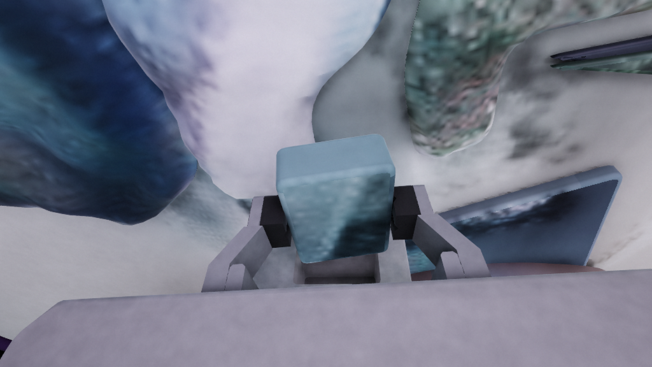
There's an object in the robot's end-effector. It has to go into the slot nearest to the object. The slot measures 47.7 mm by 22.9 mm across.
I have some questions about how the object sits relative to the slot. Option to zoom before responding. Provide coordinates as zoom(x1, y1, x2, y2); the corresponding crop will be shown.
zoom(250, 100, 480, 330)
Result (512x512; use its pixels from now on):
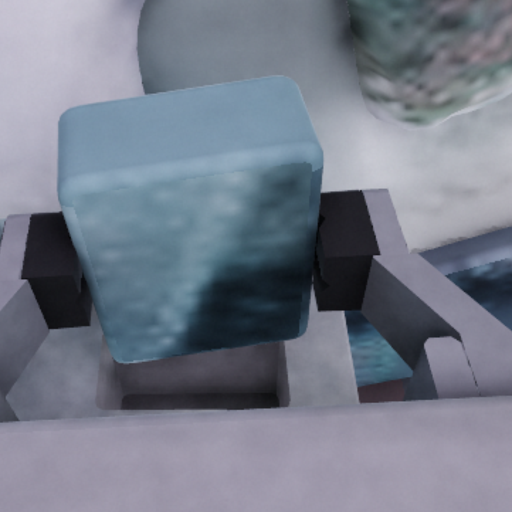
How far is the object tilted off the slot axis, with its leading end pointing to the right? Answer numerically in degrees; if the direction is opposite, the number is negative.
1
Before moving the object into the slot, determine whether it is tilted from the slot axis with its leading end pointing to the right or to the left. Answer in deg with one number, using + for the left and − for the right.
-1
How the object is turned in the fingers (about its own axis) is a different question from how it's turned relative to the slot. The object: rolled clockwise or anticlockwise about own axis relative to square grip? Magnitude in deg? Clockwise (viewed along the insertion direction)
5 degrees anticlockwise
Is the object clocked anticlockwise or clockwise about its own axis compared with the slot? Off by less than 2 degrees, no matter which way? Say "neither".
Anticlockwise
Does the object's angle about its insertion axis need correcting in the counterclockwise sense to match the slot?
No.
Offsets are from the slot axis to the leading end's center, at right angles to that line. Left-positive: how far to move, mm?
4.4 mm
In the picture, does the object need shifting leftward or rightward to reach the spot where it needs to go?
It needs shifting leftward.
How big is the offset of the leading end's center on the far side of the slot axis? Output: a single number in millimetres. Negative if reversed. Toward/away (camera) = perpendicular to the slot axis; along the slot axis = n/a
4.5
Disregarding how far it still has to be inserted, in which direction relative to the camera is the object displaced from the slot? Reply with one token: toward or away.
away
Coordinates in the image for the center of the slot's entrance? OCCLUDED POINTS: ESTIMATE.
(191, 366)
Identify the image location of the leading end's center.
(204, 316)
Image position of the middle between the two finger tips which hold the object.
(196, 216)
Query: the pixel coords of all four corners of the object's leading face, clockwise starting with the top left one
(113, 293), (284, 268), (304, 340), (117, 368)
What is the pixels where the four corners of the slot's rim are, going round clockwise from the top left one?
(103, 328), (283, 325), (291, 408), (93, 410)
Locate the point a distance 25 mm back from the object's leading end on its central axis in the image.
(196, 254)
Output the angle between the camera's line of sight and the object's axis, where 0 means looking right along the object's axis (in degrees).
32
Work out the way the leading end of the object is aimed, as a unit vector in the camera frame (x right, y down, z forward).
[0.11, 0.67, 0.73]
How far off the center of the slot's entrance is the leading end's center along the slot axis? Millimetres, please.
15.3 mm
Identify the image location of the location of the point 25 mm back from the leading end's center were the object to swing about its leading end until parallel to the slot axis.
(199, 251)
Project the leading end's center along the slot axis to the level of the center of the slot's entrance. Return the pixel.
(207, 348)
